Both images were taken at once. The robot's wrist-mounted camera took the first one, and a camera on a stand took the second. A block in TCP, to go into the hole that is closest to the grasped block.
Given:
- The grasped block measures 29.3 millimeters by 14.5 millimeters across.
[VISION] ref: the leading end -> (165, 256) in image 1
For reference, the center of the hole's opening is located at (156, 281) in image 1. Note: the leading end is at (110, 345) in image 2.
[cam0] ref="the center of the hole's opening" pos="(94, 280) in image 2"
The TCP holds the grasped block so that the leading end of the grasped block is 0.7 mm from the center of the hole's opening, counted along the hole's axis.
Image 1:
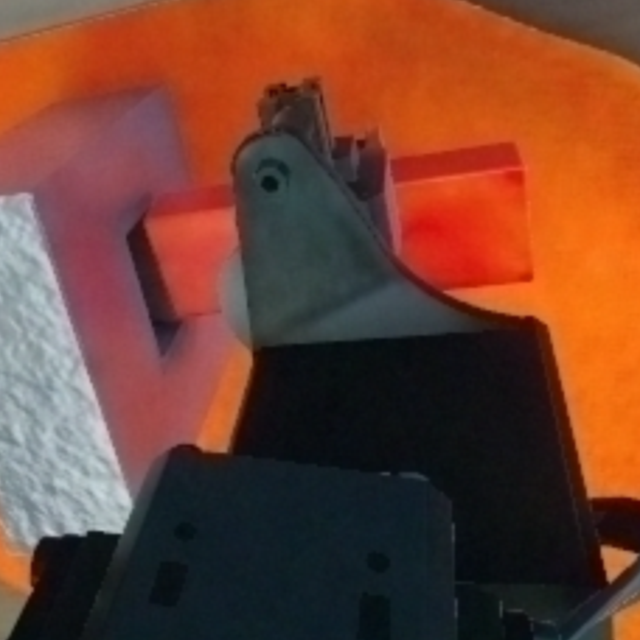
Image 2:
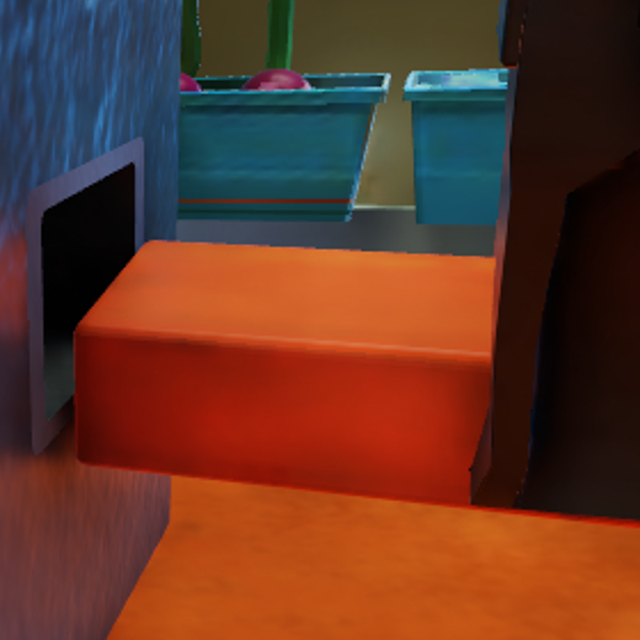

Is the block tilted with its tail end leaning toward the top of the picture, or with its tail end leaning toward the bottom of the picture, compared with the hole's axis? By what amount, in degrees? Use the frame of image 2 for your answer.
down, 1.4°
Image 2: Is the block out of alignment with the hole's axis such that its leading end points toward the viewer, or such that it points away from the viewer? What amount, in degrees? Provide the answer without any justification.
toward, 0.6°
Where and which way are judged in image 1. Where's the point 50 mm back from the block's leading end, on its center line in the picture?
(363, 231)
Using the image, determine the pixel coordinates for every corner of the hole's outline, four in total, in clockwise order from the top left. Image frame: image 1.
(151, 204), (183, 320), (162, 360), (125, 236)
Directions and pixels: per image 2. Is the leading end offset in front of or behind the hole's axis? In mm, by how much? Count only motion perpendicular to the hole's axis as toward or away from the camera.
behind, 5.0 mm
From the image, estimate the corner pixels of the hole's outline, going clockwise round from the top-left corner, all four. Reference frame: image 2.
(40, 212), (135, 160), (134, 330), (45, 423)
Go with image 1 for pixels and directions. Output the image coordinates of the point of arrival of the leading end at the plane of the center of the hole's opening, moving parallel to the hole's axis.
(162, 256)
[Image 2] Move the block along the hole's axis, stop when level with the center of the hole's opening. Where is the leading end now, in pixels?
(103, 344)
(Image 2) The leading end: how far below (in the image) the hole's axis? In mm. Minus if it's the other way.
6.4
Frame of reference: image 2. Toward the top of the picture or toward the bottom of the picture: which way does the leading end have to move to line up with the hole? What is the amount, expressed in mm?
up, 6.4 mm
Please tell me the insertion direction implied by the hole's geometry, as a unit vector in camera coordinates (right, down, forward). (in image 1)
[-0.95, 0.11, 0.30]
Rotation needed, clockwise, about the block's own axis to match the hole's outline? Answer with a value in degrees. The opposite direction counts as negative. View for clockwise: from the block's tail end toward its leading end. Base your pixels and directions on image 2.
5.0
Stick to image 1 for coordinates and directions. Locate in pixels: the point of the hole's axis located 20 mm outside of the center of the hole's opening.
(233, 273)
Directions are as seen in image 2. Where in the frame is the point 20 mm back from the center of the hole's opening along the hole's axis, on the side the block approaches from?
(301, 287)
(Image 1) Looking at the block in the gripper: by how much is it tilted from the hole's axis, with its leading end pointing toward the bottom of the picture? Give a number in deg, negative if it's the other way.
0.9
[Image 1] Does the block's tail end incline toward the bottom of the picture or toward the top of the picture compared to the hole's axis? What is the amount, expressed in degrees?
up, 0.9°
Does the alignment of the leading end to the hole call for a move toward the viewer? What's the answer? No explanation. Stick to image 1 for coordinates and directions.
yes
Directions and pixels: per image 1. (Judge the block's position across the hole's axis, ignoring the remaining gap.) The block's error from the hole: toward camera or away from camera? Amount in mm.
Away from camera, 5.4 mm.
